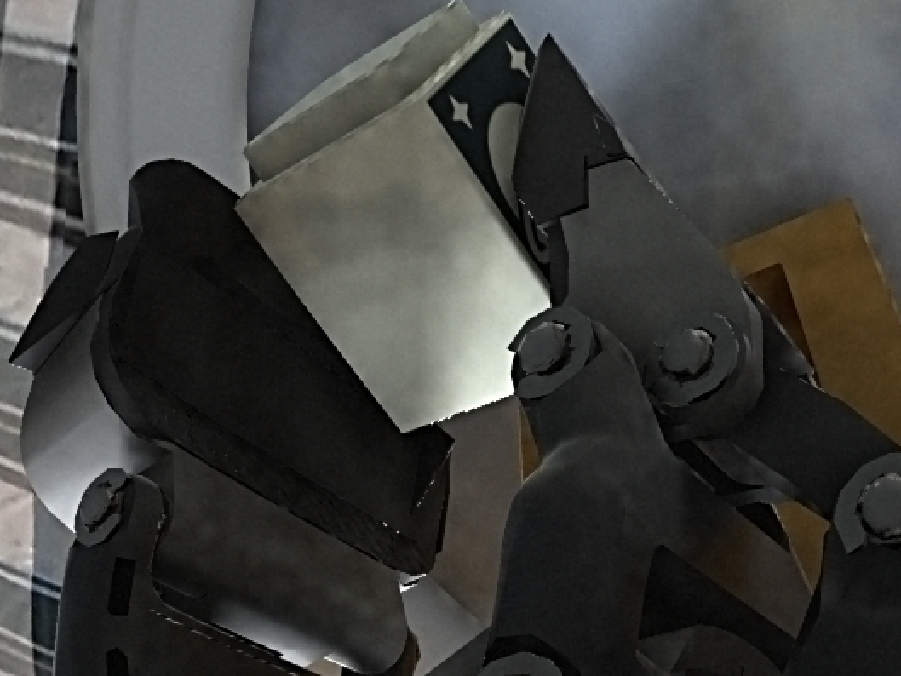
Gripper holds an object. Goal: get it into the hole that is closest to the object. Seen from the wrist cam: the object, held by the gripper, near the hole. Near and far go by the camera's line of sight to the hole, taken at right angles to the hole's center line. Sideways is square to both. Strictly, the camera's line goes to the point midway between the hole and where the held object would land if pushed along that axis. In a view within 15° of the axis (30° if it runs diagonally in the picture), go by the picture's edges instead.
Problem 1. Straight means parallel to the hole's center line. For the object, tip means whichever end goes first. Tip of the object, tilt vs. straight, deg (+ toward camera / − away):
19.0°
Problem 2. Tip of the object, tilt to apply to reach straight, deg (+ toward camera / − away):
-19.0°
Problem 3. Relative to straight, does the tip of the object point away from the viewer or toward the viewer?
toward
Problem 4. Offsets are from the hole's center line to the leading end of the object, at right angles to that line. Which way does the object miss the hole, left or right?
left
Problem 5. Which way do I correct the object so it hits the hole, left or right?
right
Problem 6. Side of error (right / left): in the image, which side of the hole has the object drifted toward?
Left
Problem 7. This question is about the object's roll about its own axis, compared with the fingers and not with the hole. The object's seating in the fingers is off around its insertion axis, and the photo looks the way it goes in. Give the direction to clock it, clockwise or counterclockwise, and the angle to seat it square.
counterclockwise, 10.0°
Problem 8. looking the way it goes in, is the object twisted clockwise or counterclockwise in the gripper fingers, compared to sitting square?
clockwise
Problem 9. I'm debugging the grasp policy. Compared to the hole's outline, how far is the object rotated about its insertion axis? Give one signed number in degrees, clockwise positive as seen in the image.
12.2°
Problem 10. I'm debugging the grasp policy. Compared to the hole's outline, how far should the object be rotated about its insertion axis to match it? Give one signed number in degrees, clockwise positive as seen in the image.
-12.2°
